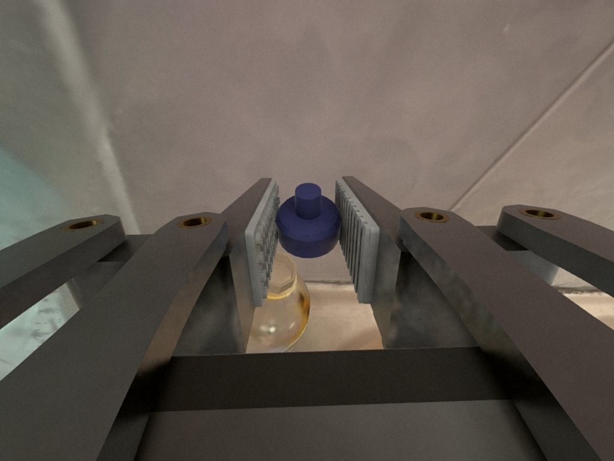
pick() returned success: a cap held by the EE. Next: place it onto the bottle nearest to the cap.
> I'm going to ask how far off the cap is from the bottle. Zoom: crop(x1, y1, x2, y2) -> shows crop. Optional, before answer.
crop(220, 170, 370, 320)
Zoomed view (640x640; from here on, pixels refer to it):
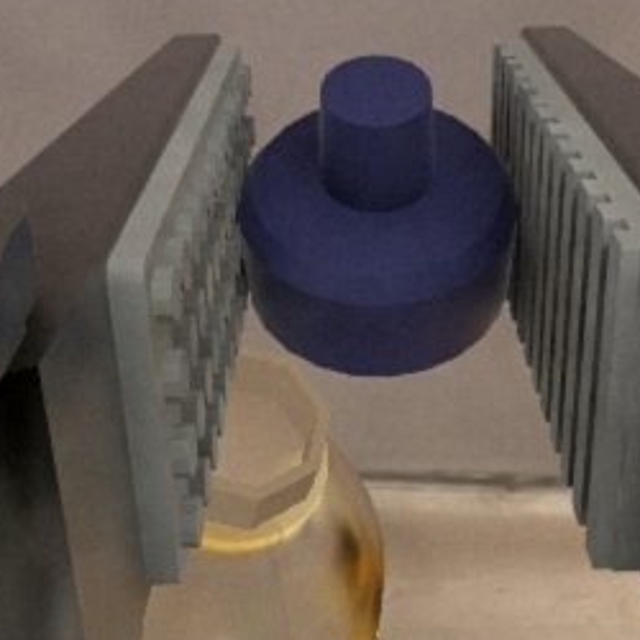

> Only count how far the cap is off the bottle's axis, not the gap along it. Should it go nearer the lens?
Yes

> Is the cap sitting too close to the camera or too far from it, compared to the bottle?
Too far

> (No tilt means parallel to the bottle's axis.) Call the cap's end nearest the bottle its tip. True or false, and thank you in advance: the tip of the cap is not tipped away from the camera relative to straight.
False

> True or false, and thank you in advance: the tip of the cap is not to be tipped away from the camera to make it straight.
True

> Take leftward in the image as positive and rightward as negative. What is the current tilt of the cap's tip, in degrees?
-14.8°

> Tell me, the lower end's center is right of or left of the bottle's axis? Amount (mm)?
right, 7.8 mm

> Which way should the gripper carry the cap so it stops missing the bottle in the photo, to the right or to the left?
It should carry it to the left.

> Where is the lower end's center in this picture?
(378, 270)

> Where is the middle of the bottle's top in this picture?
(244, 416)

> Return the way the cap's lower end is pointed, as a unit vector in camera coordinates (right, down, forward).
[0.01, 0.66, 0.75]

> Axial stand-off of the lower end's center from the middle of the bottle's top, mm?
22.8 mm

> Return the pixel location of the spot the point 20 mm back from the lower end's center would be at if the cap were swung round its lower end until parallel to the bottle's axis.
(441, 113)

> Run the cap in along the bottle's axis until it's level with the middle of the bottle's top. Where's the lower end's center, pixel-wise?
(325, 401)

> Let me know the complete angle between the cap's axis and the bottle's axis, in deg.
15.5°
